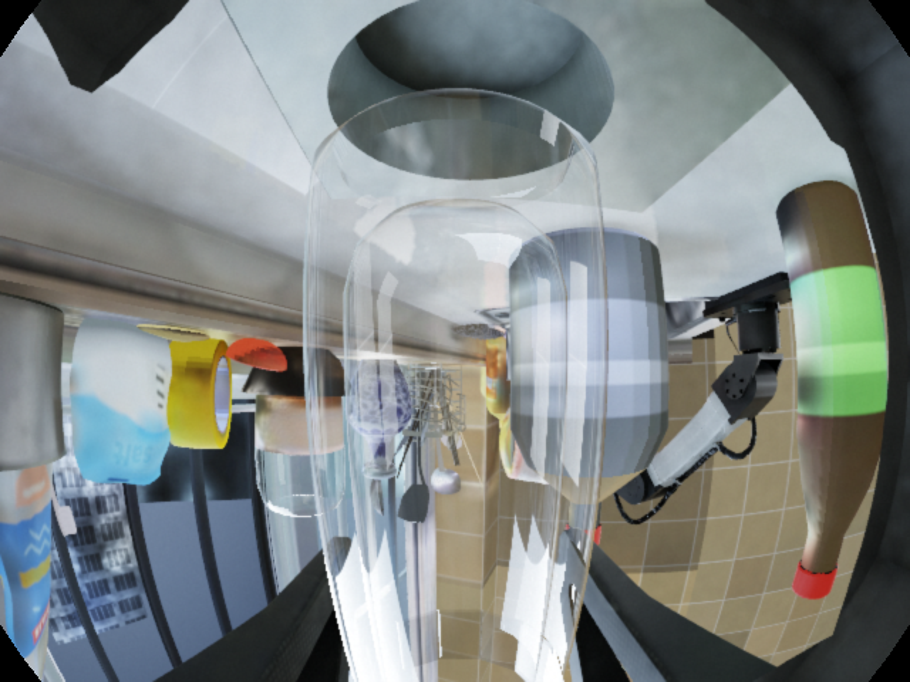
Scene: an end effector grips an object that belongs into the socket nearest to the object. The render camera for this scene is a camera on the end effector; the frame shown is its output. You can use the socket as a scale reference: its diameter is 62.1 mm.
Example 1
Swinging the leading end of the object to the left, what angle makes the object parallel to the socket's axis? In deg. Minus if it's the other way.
-1
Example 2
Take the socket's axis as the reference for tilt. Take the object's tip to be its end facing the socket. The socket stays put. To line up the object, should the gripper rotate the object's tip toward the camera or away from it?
Rotate the tip 7° away from the camera.
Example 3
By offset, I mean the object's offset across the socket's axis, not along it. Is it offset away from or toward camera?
Away
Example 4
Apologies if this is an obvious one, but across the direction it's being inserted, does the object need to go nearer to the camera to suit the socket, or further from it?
nearer
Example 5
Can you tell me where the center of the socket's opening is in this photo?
[471, 111]
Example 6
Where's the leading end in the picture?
[453, 158]
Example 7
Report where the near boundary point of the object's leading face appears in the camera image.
[449, 83]
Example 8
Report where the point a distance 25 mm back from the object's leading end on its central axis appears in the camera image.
[455, 270]
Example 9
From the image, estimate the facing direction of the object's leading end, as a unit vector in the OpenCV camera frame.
[-0.01, -1.00, -0.02]
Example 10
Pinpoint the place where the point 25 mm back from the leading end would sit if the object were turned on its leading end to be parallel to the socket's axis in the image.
[453, 266]
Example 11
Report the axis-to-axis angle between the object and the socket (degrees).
7°
